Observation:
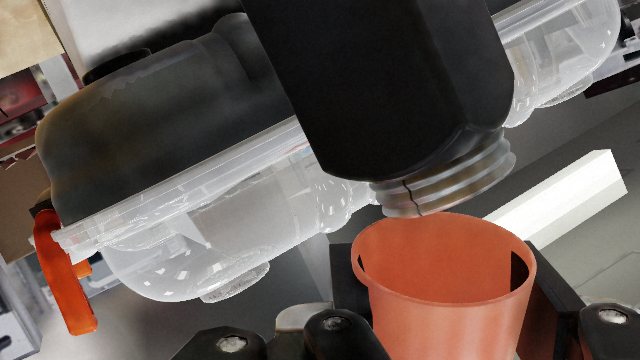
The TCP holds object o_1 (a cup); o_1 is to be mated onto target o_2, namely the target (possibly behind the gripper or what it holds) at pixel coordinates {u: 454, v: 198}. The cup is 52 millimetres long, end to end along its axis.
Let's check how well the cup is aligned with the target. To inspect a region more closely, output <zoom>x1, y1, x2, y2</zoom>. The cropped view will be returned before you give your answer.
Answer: <zoom>290, 50, 600, 360</zoom>
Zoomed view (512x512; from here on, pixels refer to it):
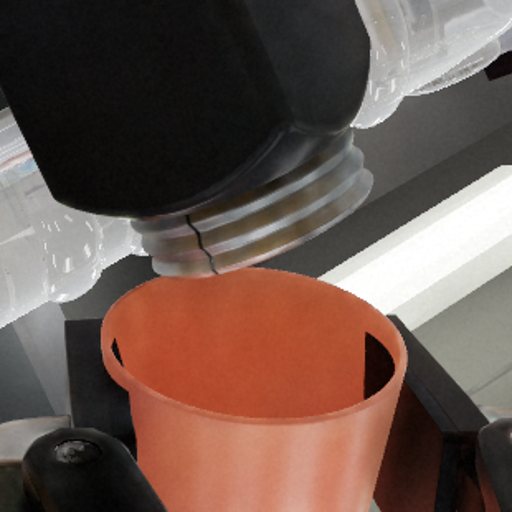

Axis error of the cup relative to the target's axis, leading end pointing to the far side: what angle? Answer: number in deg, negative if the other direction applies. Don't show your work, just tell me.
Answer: -14

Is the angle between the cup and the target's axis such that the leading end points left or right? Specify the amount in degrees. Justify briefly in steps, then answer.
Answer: Leading end at [251, 331]
20 mm back along its center line: [243, 455]
If it were straight, that would be at [309, 460]
The difference has a component of 59.9 px left
At about 7.23 px/mm, that's 59.9 / 7.23 = 8.3 mm
Its tail end leans asin(8.3 / 20) = 25° that way, so its leading end points right
=> Right, 25 degrees

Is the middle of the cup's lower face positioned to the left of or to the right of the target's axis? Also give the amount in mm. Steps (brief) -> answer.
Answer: Leading end at [251, 331], target at [272, 245]
Gap along the axis ≈ 9.9 mm
Pushed straight on, it lands at [221, 266]
Its miss has a component of 54.6 px left
Scale that way ≈ 7.65 px/mm
Offset = 54.6 / 7.65 = 7.1 mm
=> Left, 7.1 mm

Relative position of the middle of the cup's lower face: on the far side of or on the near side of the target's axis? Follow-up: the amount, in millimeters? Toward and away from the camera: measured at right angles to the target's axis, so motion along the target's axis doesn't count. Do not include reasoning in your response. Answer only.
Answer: Far side, 0.4 mm

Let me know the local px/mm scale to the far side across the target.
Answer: 1.9

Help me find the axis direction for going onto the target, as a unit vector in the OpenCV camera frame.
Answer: [-0.42, -0.90, -0.14]

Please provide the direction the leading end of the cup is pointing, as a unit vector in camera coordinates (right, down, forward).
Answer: [-0.02, -0.91, -0.40]
